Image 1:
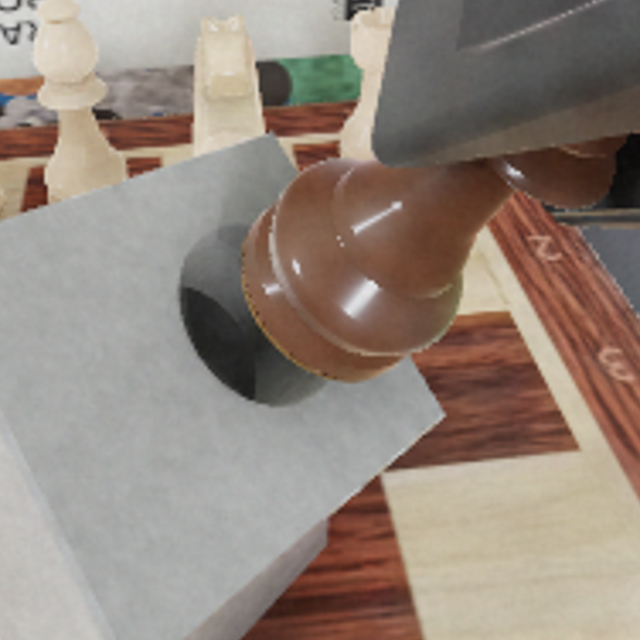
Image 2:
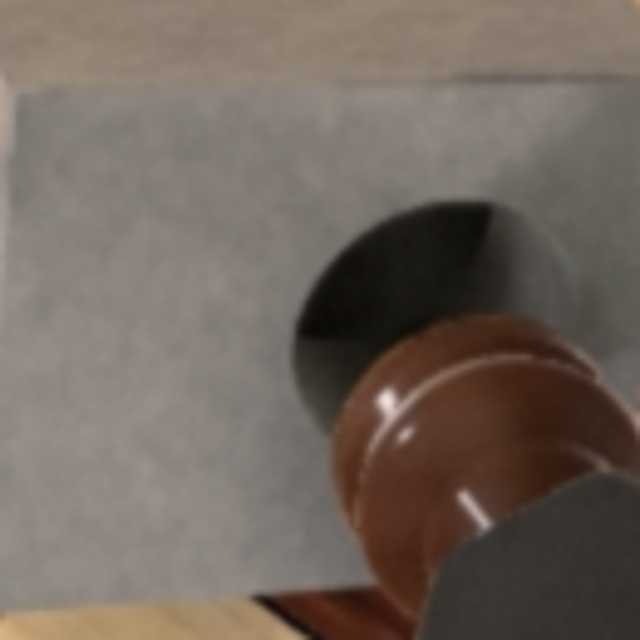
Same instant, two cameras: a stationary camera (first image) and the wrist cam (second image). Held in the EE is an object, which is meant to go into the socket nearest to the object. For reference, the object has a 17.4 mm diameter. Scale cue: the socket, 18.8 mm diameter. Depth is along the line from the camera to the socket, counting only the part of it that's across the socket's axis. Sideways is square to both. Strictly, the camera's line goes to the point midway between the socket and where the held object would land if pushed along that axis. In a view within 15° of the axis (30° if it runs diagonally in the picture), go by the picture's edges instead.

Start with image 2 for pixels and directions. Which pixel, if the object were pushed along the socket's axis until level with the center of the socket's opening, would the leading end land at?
(414, 358)
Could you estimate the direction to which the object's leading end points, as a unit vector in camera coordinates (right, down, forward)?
[-0.23, -0.39, 0.89]
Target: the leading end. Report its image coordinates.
(472, 447)
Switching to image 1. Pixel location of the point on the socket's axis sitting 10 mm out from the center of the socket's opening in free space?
(324, 269)
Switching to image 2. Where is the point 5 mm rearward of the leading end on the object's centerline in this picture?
(496, 487)
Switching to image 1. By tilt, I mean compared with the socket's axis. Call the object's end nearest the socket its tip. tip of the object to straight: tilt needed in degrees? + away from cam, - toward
-4°
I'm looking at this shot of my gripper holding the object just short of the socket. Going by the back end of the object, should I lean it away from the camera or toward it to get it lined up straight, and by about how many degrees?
Away from the camera, 4°
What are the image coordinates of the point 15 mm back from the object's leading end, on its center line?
(431, 200)
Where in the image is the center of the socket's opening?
(263, 310)
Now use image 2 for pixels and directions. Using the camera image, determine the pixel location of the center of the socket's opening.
(437, 335)
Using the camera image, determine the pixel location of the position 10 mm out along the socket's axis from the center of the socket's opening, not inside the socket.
(493, 419)
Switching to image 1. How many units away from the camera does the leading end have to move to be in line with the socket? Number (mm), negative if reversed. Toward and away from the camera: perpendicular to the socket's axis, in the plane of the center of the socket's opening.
+1.4
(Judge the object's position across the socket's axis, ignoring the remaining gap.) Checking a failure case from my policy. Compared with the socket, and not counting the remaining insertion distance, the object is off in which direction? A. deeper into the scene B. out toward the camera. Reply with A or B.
B
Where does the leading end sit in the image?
(328, 287)
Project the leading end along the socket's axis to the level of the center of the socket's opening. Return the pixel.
(262, 329)
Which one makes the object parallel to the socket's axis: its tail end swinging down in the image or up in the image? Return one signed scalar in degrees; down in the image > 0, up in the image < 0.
+5
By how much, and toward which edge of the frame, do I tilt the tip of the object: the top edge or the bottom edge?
5° toward the top edge
